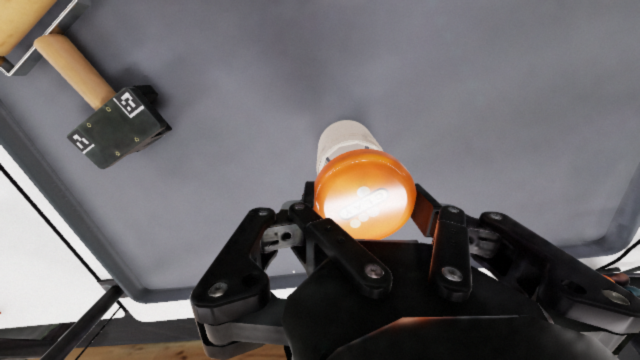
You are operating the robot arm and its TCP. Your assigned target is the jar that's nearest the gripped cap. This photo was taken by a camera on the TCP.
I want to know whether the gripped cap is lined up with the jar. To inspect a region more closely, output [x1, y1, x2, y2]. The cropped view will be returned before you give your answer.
[240, 80, 430, 270]
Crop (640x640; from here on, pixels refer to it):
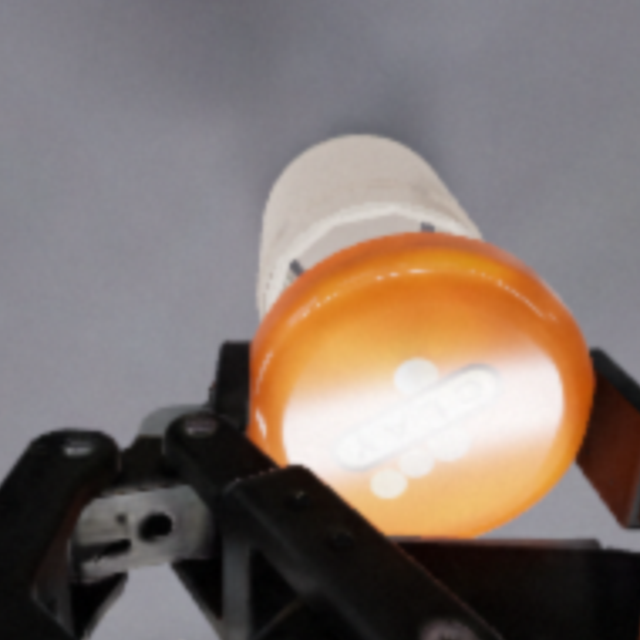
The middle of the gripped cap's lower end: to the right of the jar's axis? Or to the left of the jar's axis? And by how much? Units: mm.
Right, 2 mm
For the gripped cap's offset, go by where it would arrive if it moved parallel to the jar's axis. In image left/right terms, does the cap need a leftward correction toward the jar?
Yes
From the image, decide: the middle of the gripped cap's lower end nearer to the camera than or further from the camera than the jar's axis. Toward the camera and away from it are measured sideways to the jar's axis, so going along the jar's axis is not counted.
Nearer
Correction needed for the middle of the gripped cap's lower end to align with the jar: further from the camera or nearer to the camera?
Further
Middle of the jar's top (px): (381, 319)
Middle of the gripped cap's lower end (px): (408, 386)
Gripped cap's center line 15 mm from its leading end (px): (420, 424)
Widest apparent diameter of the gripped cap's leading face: 333 px
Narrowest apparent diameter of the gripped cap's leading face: 279 px
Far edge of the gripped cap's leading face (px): (443, 508)
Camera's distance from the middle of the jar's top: 21.0 cm
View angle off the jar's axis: 26 deg
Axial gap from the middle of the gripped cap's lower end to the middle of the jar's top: 47 mm
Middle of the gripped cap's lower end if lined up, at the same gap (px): (406, 406)
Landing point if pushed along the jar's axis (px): (383, 302)
